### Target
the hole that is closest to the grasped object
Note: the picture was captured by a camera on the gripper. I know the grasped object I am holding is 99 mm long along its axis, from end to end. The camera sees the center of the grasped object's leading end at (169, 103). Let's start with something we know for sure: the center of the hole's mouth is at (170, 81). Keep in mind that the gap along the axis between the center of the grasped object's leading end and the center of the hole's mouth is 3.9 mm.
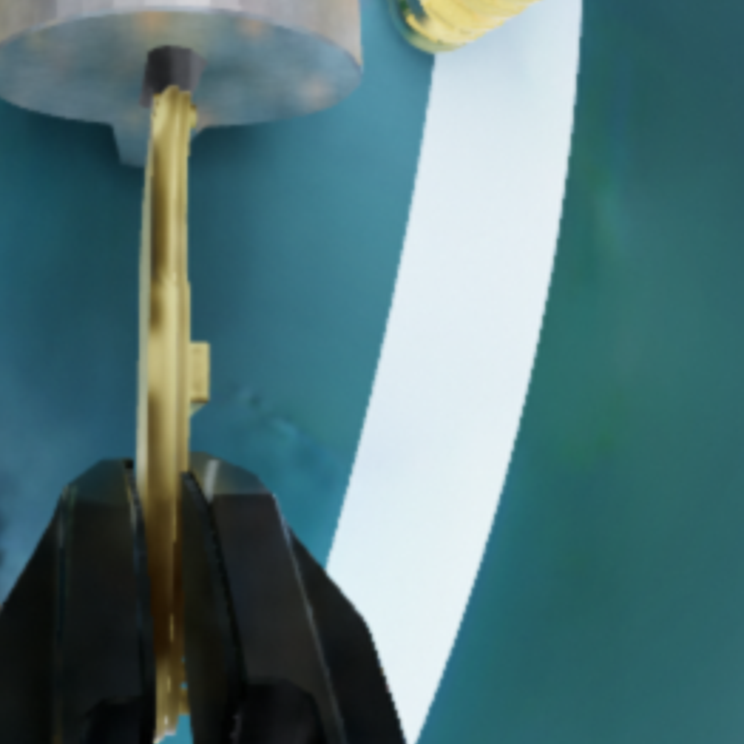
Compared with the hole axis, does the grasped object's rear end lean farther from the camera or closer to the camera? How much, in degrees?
Closer, 13°

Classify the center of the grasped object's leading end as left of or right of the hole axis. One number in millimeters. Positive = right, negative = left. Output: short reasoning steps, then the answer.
Leading end at (169, 103), hole at (170, 81)
Gap along the axis ≈ 3.9 mm
Pushed straight in, it lands at (169, 81)
Its miss has a component of 0.8 px left
Scale that way ≈ 6.19 px/mm
Offset = 0.8 / 6.19 = 0.1 mm
So: -0.1
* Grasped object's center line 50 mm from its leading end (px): (168, 407)
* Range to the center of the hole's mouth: 12.8 cm
